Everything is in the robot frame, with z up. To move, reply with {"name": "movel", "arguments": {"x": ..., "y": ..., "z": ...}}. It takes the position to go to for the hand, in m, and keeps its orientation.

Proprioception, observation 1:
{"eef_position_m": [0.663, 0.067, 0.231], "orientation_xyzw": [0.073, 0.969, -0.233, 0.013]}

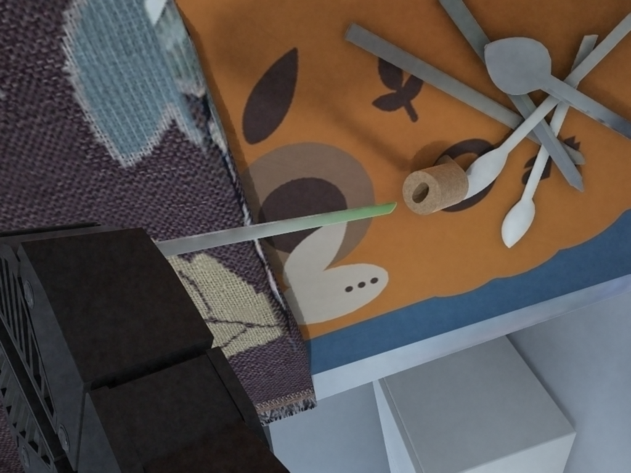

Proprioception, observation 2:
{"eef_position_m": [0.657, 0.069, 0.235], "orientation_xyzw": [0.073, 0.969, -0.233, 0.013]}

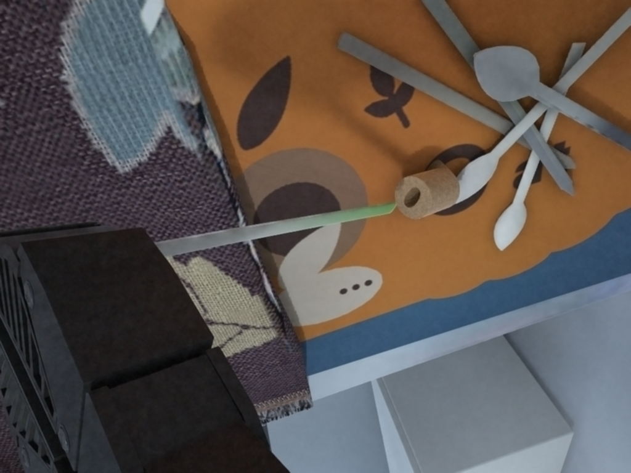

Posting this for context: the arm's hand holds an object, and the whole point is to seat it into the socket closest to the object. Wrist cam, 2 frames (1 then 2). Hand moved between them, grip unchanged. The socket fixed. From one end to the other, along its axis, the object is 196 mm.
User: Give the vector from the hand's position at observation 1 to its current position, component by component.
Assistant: [-0.006, 0.002, 0.004]

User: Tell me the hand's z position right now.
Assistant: 0.235
